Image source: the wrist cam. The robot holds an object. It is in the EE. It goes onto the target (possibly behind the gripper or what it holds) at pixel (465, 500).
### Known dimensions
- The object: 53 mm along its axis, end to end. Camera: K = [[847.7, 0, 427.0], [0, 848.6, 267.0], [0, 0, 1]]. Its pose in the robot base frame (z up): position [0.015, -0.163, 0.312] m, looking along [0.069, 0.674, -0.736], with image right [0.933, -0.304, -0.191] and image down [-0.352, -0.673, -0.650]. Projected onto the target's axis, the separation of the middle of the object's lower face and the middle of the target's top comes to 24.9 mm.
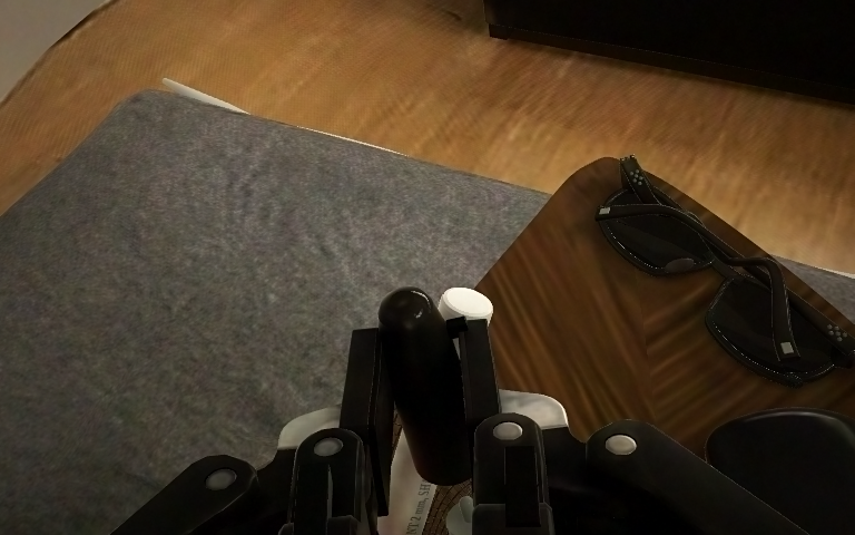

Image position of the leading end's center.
(450, 455)
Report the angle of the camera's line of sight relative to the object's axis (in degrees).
40 degrees
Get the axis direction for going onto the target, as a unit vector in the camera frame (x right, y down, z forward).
[0.19, 0.65, 0.74]
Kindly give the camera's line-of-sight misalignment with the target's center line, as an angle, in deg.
27 degrees
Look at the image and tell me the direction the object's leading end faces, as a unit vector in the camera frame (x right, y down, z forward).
[0.21, 0.76, 0.61]
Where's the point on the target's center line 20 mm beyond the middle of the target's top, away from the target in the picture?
(453, 465)
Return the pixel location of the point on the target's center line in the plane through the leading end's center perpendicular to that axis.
(449, 455)
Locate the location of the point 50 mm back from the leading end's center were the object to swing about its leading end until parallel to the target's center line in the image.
(408, 336)
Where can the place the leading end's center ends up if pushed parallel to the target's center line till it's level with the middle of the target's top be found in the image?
(466, 500)
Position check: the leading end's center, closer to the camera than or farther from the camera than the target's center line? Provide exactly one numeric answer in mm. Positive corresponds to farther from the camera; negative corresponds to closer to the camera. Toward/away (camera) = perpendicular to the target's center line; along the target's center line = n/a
0.1
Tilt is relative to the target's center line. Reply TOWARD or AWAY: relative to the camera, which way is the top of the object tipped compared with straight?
AWAY
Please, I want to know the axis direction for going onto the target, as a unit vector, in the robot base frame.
[0.00, 0.00, -1.00]
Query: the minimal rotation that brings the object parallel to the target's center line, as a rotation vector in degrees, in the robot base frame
[9, -2, 0]
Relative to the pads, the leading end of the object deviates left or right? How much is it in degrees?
Right, 6 degrees
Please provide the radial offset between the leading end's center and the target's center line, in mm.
0.2 mm
